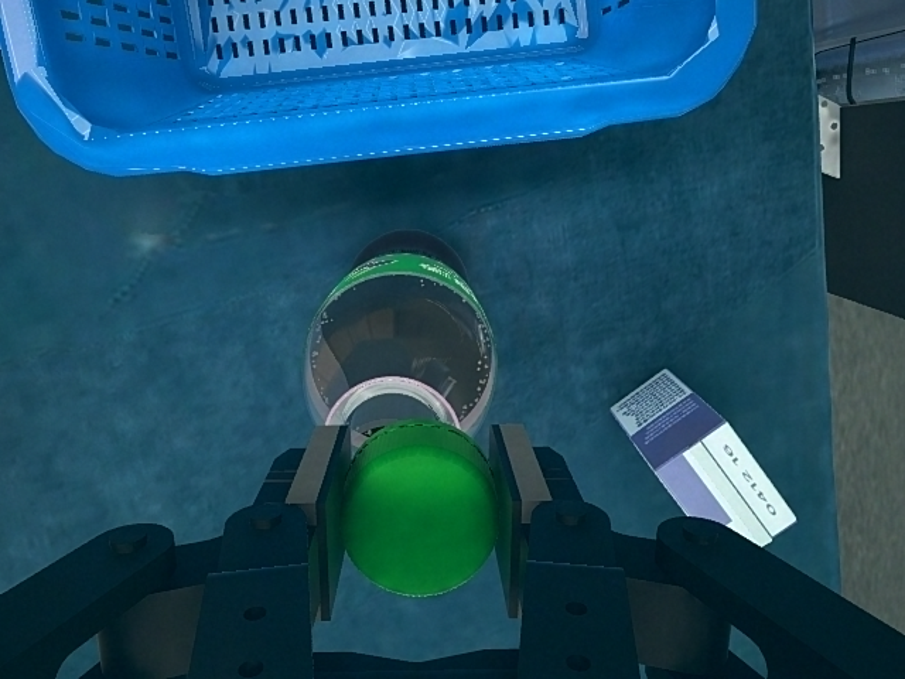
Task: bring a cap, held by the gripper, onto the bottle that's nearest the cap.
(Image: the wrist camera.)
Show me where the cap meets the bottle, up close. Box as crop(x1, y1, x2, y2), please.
crop(310, 280, 640, 610)
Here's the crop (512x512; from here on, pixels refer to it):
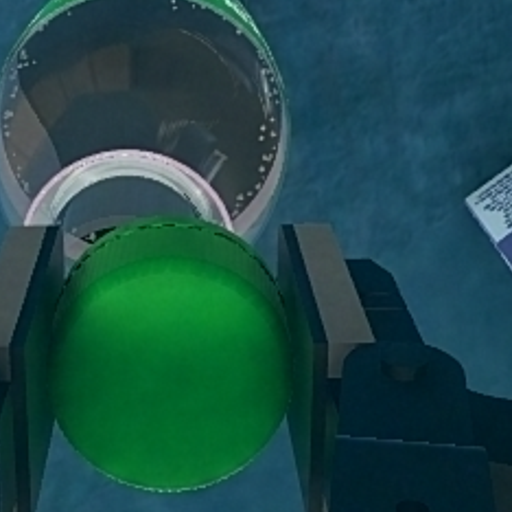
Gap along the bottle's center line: 9 mm
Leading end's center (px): (170, 326)
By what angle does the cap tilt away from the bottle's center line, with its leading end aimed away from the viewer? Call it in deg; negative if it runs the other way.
3
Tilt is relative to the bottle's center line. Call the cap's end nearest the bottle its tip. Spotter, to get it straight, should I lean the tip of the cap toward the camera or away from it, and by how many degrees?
Toward the camera, 3°
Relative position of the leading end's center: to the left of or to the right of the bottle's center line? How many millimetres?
7 mm right
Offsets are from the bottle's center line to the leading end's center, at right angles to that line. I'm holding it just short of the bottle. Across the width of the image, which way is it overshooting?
To the right.
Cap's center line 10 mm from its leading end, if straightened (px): (169, 362)
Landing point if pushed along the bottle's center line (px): (170, 299)
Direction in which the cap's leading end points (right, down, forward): [-0.05, -0.19, 0.98]
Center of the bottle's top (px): (123, 299)
